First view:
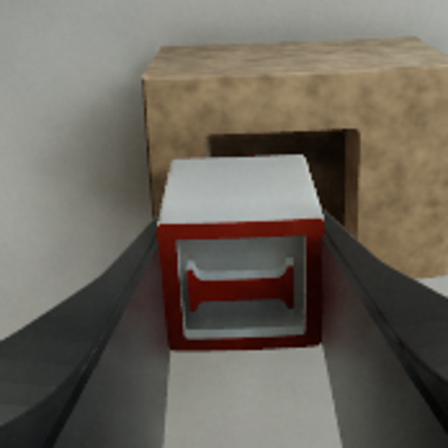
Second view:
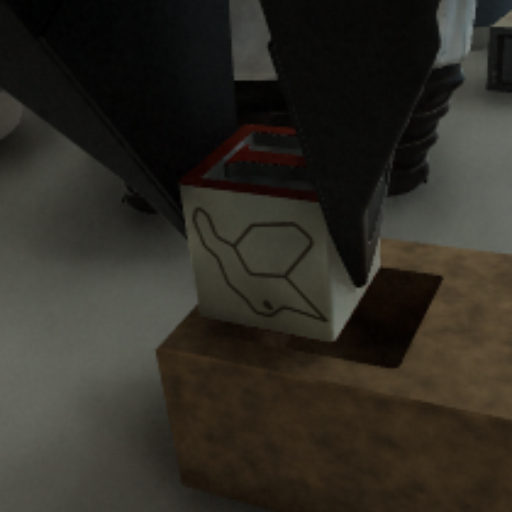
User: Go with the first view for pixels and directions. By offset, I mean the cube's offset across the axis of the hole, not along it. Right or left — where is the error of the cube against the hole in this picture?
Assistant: Left

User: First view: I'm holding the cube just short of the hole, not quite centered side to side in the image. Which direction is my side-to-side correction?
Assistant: Rightward.
